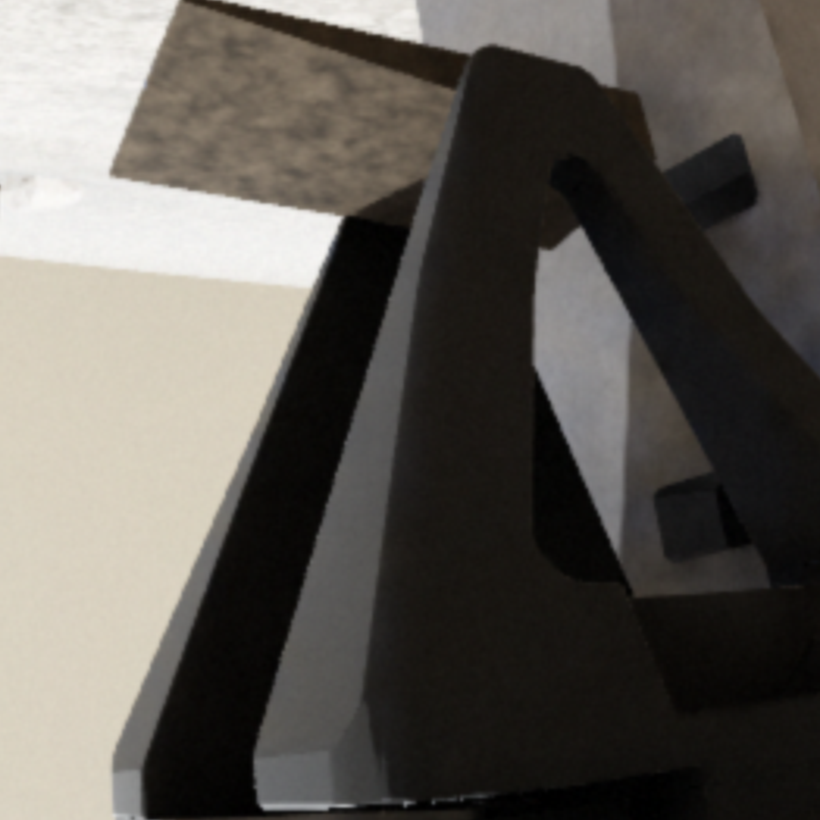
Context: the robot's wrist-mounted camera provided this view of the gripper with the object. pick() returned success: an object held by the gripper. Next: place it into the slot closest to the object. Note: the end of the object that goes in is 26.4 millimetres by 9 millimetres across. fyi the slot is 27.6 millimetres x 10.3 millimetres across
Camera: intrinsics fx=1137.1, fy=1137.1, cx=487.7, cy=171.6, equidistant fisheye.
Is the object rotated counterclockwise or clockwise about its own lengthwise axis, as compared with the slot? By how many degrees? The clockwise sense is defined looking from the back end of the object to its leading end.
counterclockwise, 4°
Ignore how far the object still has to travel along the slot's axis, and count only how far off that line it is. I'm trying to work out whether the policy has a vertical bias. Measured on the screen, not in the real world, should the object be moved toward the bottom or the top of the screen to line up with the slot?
Bottom
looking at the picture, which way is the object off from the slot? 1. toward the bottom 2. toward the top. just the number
2
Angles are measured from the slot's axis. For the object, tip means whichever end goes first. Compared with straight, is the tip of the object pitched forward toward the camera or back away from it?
The tip is pitched forward toward the camera.
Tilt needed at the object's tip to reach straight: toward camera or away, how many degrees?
Away, 13°
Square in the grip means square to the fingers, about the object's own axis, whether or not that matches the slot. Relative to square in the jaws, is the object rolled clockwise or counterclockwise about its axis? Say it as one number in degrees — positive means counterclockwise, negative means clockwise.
0
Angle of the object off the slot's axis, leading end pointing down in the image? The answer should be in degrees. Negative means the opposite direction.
0
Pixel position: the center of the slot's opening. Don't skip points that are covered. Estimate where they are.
(670, 207)
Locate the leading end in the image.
(596, 176)
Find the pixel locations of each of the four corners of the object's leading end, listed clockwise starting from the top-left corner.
(542, 191), (644, 94), (658, 158), (551, 251)
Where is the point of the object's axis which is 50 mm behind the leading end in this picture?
(200, 104)
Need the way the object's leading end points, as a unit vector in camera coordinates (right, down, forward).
[0.88, 0.15, 0.46]
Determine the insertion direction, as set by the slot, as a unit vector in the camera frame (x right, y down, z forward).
[0.75, 0.13, 0.64]
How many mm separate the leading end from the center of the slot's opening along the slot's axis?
14.5 mm
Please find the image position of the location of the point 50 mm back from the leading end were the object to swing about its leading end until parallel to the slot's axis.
(237, 109)
